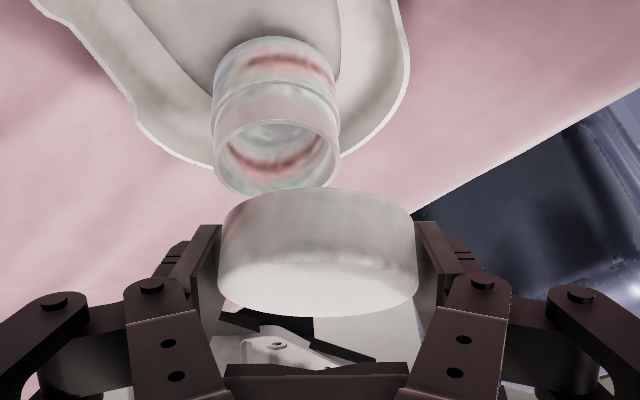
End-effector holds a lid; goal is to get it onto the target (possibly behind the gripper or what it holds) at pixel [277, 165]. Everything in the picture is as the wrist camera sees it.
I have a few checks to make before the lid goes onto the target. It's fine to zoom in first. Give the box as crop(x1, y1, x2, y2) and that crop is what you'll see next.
crop(60, 0, 430, 370)
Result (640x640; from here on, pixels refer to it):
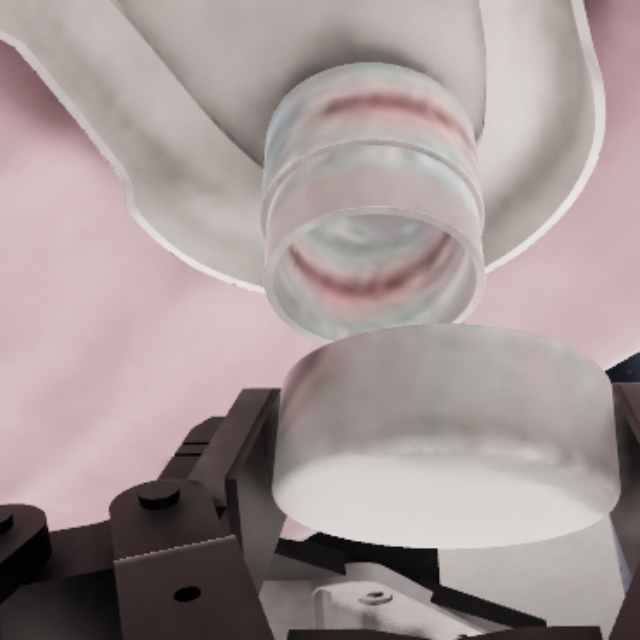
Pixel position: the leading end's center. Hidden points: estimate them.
[446, 399]
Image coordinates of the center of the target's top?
[375, 287]
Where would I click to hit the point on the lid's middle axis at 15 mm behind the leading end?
[446, 483]
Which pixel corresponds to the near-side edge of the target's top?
[367, 207]
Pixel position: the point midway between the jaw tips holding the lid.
[447, 443]
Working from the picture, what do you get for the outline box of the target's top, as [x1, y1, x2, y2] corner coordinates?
[265, 207, 485, 351]
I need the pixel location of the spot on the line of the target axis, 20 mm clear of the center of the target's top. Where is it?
[378, 366]
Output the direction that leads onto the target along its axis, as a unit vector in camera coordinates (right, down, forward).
[-0.08, -0.80, 0.59]
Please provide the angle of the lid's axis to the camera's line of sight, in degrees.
67 degrees
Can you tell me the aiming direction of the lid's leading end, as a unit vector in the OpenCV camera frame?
[0.00, -0.89, 0.45]
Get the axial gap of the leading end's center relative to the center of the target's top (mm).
37 mm
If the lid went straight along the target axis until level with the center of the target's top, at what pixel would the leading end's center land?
[432, 240]
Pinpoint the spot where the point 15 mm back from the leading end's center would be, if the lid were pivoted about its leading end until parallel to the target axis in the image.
[453, 477]
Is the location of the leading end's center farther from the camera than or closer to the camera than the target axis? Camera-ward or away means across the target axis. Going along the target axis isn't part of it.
Closer
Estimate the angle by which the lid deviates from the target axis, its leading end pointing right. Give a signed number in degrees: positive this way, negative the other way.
4
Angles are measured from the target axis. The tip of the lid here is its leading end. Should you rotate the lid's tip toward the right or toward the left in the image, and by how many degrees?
Toward the left, 4°
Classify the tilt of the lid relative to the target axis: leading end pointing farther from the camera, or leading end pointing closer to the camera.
Closer
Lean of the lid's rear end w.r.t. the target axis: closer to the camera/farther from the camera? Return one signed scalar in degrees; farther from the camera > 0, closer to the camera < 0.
10
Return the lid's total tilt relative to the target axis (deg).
10 degrees
